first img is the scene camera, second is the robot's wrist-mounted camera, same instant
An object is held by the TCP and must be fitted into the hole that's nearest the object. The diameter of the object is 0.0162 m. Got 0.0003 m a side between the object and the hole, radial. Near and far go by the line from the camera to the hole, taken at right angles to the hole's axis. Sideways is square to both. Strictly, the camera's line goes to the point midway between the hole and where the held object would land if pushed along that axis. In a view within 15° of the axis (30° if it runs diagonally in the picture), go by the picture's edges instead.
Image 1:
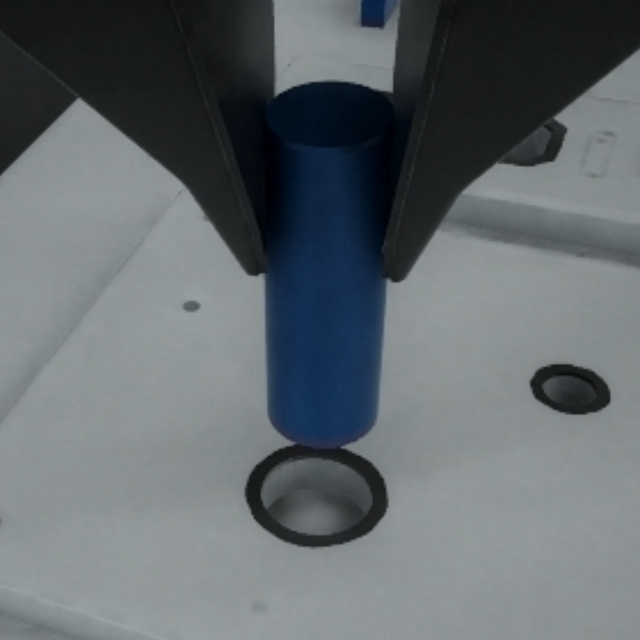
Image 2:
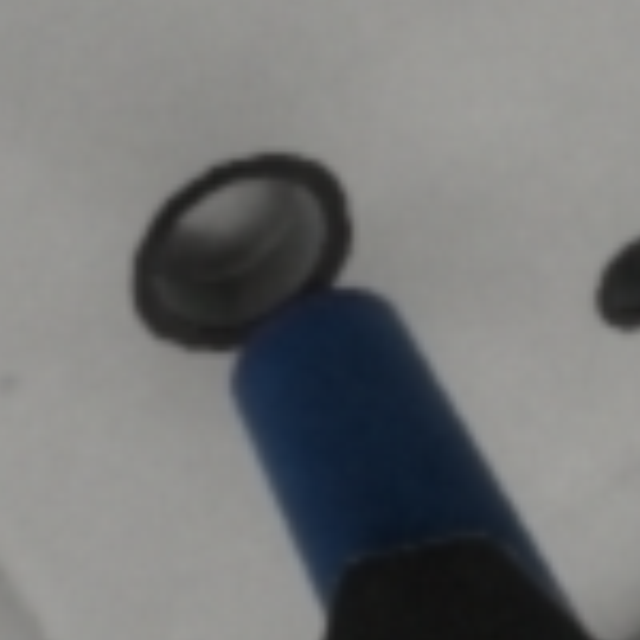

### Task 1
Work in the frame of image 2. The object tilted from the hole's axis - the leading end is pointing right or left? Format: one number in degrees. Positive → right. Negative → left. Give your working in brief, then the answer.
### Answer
Leading end at (318, 360)
20 mm back along its center line: (404, 529)
If it were straight, that would be at (415, 522)
The difference has a component of 12.5 px left
At about 13.35 px/mm, that's 12.5 / 13.35 = 0.9 mm
Its tail end leans asin(0.9 / 20) = 3° that way, so its leading end points right
Answer: 3
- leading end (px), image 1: (322, 410)
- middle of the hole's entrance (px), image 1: (316, 493)
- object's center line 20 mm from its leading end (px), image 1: (324, 306)
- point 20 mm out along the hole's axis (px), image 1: (320, 397)
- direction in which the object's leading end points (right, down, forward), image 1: [0.08, 0.73, 0.68]
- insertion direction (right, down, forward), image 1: [0.06, 0.76, 0.64]
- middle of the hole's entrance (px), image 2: (244, 256)
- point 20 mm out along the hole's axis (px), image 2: (323, 390)
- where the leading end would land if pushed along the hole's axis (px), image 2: (253, 251)
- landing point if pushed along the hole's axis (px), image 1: (319, 489)
